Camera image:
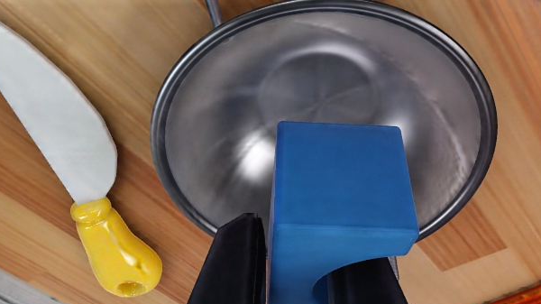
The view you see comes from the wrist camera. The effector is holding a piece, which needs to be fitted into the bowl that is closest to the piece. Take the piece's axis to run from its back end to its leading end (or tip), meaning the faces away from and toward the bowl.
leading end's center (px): x=324, y=191
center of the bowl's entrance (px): x=320, y=162
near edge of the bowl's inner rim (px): x=312, y=11
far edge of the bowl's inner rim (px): x=325, y=259
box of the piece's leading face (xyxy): [267, 117, 404, 243]
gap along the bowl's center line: 6 mm
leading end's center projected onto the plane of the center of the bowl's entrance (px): x=324, y=176

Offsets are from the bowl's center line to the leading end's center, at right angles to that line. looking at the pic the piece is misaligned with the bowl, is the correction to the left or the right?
to the left

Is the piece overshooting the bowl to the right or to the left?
right

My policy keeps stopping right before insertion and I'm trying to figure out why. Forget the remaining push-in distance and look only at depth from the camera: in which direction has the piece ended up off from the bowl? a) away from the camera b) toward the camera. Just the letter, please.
a

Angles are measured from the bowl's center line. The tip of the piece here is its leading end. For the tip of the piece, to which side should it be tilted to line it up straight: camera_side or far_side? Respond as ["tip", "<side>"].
["tip", "far_side"]
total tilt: 10°
